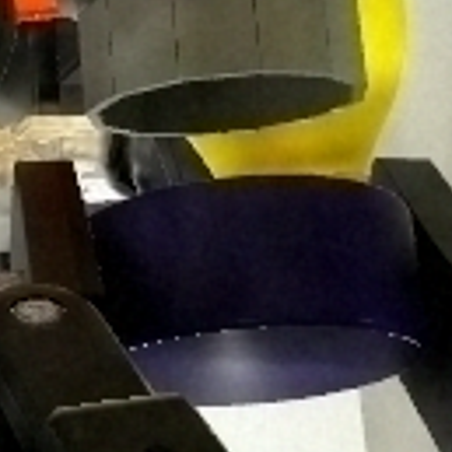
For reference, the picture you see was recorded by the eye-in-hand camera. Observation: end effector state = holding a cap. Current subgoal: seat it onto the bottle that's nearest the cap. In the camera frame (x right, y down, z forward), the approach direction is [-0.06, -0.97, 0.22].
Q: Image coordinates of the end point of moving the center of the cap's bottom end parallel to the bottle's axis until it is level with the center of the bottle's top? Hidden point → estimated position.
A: (221, 103)

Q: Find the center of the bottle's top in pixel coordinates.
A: (224, 107)

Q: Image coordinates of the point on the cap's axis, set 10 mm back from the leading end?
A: (242, 313)

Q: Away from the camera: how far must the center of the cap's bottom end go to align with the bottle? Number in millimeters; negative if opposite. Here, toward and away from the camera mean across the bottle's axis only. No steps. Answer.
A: +3.0

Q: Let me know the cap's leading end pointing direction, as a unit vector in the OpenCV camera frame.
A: [-0.02, -0.91, 0.42]

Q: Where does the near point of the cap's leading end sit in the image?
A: (228, 170)

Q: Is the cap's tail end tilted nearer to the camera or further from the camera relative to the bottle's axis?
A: nearer

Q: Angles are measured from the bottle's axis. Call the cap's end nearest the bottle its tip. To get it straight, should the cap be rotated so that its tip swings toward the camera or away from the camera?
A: Toward the camera

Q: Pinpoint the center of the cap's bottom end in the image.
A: (234, 232)

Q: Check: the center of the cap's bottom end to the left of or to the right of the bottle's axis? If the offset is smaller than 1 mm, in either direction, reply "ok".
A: ok

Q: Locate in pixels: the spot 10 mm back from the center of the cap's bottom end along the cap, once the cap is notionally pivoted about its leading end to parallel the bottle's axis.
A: (243, 316)

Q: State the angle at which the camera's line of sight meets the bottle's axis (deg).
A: 78°

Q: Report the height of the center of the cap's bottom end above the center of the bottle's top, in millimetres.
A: 16.1 mm
